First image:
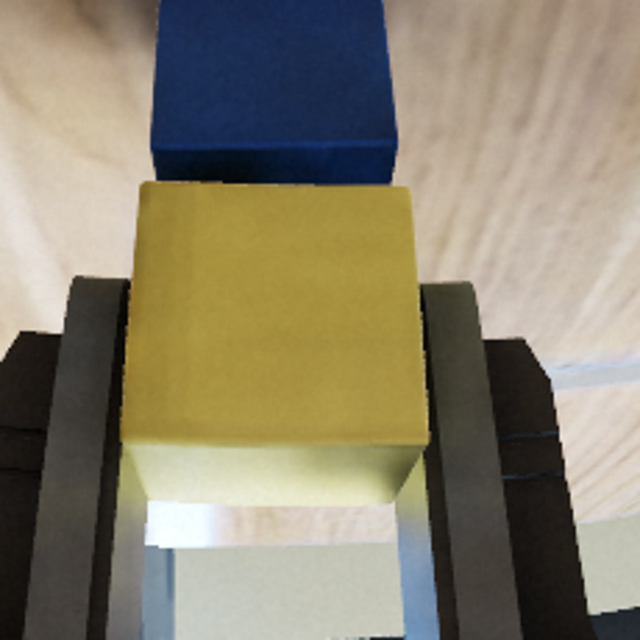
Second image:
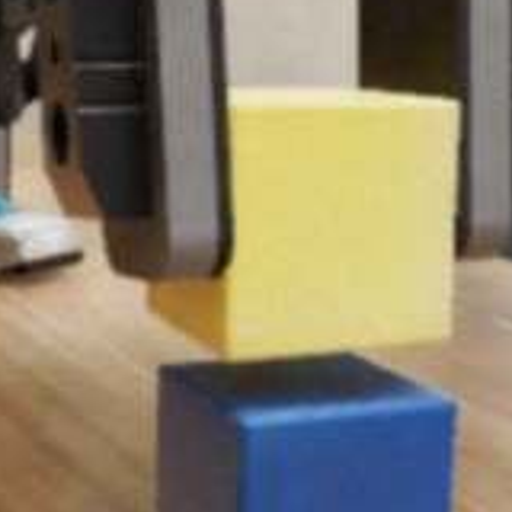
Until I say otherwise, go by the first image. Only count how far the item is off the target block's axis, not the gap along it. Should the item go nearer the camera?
No
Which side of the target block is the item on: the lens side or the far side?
the lens side
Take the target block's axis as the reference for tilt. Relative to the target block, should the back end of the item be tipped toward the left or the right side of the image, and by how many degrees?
Toward the right side, 2 degrees
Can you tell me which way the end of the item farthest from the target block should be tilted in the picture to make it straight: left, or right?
Right
